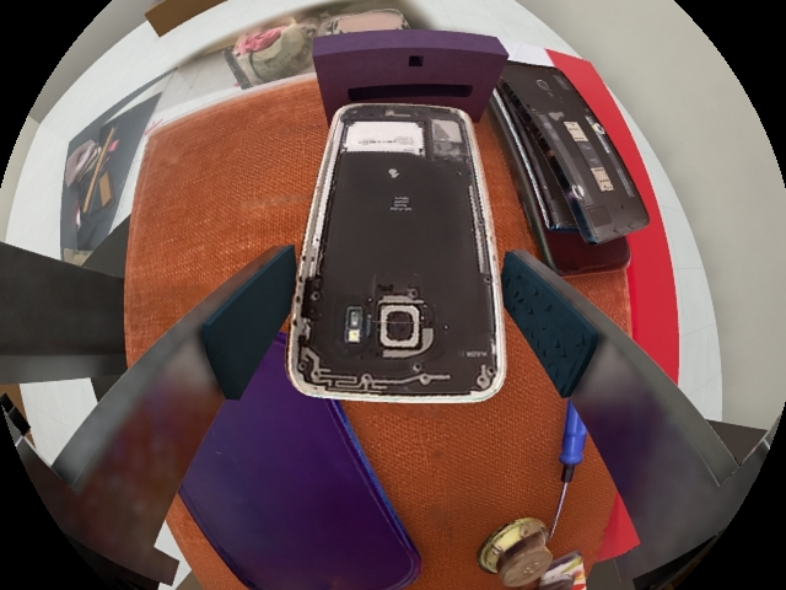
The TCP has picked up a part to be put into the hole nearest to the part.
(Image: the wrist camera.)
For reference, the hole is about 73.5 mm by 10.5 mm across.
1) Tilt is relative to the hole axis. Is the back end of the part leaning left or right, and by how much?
Left, 7°

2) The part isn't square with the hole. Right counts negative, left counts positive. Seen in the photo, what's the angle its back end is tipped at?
7°

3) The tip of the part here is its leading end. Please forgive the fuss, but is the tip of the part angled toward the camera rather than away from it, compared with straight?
No

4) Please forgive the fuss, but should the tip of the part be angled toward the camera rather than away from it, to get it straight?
Yes

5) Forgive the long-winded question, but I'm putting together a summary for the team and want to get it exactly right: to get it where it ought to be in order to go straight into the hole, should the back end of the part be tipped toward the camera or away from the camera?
Away

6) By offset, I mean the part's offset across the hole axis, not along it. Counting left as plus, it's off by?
7.6 mm

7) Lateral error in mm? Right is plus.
-7.6 mm
